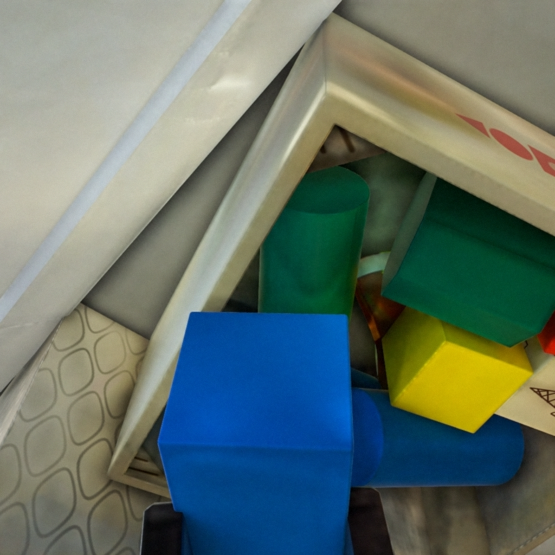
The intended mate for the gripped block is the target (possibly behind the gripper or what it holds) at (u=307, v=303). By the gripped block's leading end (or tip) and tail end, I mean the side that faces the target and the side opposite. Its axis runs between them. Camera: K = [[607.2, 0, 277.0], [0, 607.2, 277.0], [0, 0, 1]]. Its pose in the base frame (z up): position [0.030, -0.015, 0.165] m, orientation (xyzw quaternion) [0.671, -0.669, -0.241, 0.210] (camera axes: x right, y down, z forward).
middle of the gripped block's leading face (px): (273, 413)
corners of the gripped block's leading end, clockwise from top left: (189, 310), (347, 313), (336, 491), (217, 487)
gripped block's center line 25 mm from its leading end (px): (264, 524)
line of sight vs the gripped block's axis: 52°
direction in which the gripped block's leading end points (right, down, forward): [0.06, -0.63, 0.77]
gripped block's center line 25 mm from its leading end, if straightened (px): (266, 521)
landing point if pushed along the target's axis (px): (281, 280)
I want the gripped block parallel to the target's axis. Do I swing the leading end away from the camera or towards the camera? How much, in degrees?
away, 2°
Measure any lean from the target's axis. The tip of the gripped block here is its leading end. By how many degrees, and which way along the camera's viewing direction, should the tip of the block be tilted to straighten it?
2° away from the camera
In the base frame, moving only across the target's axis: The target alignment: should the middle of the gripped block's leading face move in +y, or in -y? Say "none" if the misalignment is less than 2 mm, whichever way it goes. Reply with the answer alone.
-y
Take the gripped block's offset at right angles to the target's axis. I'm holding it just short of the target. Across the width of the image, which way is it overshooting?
To the left.
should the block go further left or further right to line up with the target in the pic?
further right
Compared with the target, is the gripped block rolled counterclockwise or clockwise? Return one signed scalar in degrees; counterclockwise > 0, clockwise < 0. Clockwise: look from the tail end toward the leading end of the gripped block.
+4
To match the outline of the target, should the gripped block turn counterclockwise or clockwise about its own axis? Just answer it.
clockwise
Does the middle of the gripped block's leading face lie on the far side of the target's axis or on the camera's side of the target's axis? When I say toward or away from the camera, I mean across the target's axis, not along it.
camera's side
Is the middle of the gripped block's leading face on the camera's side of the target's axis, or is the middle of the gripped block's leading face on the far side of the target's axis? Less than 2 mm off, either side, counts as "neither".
camera's side
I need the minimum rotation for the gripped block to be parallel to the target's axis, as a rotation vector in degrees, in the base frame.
[1, 2, 0]
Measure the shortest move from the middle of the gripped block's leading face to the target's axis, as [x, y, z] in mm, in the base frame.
[-8.0, -7.5, 0.0]
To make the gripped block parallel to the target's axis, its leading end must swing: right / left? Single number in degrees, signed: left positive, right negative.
+1
